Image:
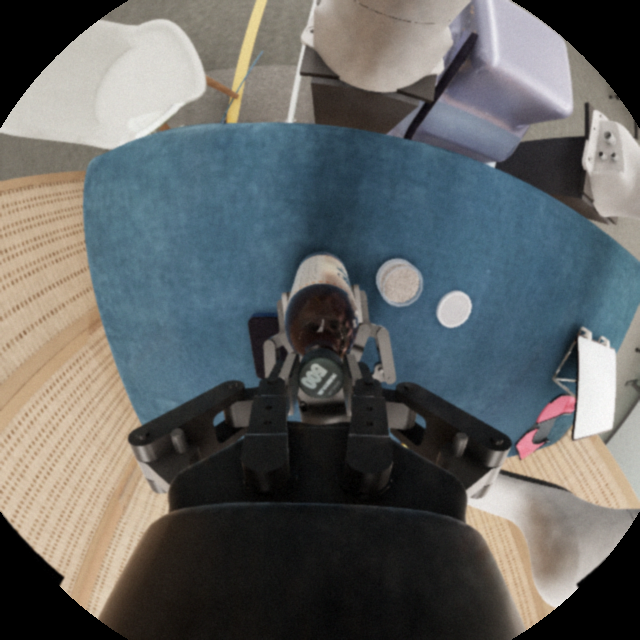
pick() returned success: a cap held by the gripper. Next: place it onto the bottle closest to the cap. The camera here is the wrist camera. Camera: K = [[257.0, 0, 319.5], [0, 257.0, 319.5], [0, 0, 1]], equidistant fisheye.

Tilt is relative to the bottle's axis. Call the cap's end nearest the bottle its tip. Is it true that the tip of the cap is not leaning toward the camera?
Yes
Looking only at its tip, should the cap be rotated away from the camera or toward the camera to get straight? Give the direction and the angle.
Toward the camera, 14°
